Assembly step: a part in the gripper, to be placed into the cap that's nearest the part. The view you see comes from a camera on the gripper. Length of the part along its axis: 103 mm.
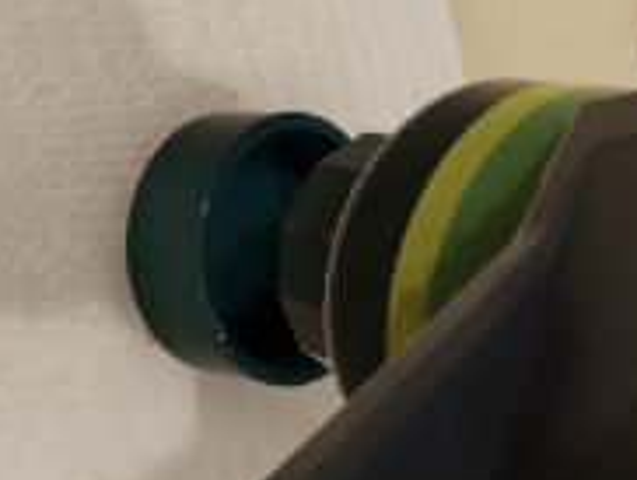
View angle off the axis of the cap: 46 deg

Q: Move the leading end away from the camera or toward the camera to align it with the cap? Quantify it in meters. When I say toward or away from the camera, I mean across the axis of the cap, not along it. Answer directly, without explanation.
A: Away, 0.0022 m

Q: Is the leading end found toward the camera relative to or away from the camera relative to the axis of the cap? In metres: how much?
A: Toward, 0.0022 m
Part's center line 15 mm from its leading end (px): x=458, y=276
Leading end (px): x=378, y=255
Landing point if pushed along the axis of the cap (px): x=289, y=247
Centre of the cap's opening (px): x=300, y=250

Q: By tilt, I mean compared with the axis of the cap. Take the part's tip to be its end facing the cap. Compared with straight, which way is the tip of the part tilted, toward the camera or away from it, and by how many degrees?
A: Away from the camera, 8°

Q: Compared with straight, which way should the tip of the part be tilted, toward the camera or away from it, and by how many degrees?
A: Toward the camera, 8°
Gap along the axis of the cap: 0.0162 m
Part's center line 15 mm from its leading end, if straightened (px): x=470, y=262
